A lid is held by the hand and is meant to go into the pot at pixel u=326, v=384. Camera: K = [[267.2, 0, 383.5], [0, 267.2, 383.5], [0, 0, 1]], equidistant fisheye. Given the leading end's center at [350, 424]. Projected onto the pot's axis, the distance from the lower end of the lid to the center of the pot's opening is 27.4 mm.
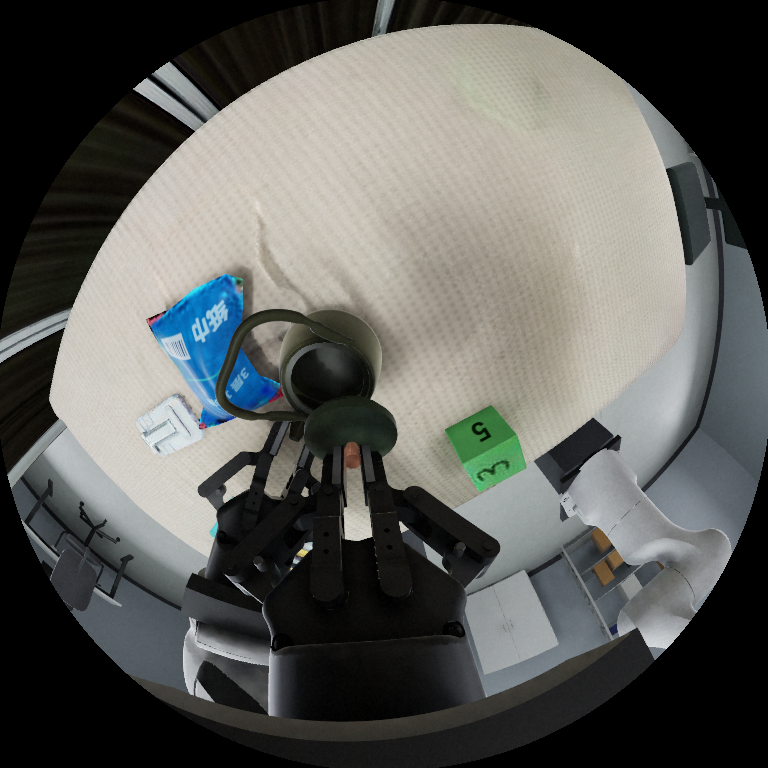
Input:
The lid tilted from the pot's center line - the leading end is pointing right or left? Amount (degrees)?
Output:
2° left

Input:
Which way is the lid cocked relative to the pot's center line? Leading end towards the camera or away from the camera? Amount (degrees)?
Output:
13° towards

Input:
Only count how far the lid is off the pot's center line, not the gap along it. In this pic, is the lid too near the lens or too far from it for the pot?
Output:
Too far

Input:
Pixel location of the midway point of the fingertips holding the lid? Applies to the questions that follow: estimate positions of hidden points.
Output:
[353, 462]

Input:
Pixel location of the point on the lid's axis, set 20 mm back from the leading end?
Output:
[351, 445]

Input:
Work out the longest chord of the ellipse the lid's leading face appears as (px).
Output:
76

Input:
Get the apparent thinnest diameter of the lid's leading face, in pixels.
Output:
52

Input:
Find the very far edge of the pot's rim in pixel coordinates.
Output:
[325, 421]

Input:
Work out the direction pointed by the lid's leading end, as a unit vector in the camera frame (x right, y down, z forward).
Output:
[-0.12, -0.63, 0.77]

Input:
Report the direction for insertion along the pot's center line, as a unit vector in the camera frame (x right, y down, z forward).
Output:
[-0.12, -0.44, 0.89]

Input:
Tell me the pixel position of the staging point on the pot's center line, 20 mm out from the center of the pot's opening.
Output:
[324, 396]

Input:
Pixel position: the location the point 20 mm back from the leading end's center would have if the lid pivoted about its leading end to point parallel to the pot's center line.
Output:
[350, 441]

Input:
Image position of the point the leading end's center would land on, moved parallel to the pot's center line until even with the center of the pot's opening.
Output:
[349, 405]
